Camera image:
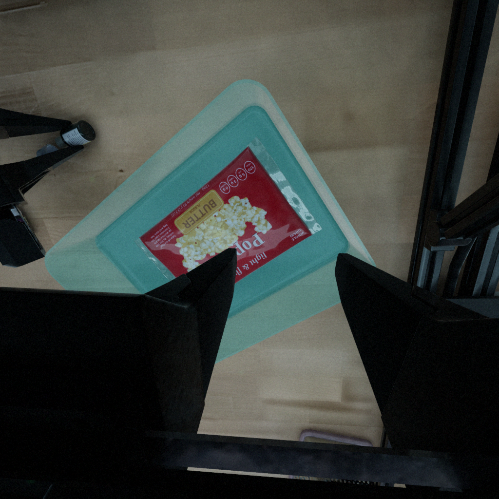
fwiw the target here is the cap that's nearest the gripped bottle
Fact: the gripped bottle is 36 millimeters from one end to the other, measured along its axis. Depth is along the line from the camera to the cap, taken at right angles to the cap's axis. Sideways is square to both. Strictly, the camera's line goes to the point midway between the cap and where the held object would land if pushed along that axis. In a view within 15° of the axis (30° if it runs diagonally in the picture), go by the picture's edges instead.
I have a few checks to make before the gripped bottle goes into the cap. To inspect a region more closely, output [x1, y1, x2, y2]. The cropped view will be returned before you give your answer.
[10, 90, 110, 190]
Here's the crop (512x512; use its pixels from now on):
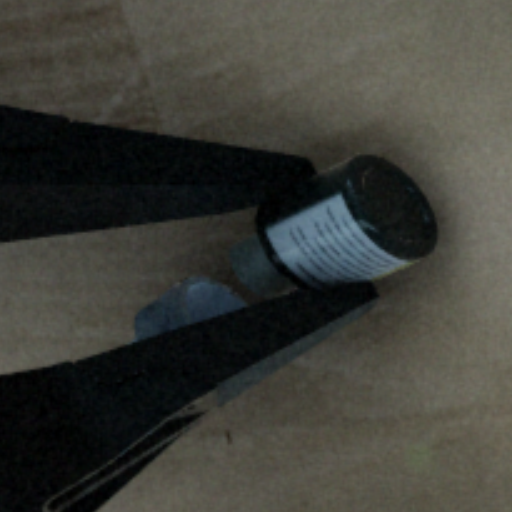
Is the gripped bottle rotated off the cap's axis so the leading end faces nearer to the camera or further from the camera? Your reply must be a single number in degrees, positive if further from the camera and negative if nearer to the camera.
4
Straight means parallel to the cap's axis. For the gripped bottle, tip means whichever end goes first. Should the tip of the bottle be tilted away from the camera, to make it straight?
No
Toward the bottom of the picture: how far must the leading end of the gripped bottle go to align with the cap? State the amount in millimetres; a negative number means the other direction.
5.1
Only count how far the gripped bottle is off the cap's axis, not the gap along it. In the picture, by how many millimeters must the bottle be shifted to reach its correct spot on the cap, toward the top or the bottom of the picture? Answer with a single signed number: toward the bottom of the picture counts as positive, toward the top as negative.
+5.1 mm
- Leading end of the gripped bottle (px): (257, 270)
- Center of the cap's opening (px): (223, 320)
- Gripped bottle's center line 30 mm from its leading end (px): (373, 216)
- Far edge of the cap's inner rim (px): (246, 309)
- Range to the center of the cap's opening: 34.0 cm
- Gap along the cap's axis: 12.1 mm
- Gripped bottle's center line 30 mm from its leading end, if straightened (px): (380, 213)
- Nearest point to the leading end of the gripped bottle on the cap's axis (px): (271, 298)
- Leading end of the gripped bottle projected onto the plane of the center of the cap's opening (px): (209, 292)
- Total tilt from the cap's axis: 4 deg
